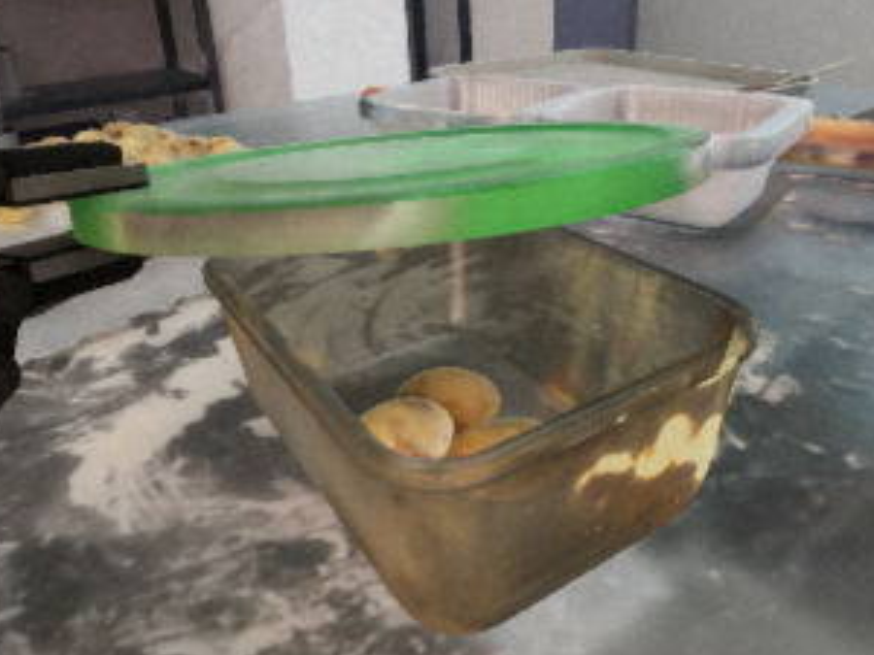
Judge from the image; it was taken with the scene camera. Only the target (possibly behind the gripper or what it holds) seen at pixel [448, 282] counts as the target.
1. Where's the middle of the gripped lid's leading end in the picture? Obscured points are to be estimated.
[402, 183]

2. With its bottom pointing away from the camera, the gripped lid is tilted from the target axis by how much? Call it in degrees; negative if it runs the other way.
-9

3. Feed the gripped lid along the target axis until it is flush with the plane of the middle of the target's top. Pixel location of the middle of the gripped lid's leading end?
[410, 280]

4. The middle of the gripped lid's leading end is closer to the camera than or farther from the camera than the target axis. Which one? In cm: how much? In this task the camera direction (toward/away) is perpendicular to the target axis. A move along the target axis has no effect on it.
Hard to tell from this view: probably between 0.0 cm and 1.1 cm farther. A closer look or another angle would help.

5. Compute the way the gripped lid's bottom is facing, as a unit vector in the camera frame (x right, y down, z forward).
[0.08, 0.97, 0.22]

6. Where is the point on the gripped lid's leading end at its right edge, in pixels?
[691, 156]

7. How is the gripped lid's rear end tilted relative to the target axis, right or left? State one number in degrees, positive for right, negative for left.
-2

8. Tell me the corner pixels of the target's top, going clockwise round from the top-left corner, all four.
[185, 253], [467, 185], [798, 322], [403, 510]

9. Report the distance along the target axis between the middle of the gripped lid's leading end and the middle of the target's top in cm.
3.6 cm

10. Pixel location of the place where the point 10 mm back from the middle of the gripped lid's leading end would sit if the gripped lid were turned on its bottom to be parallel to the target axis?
[400, 154]

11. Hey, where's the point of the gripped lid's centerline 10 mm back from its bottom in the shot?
[399, 153]
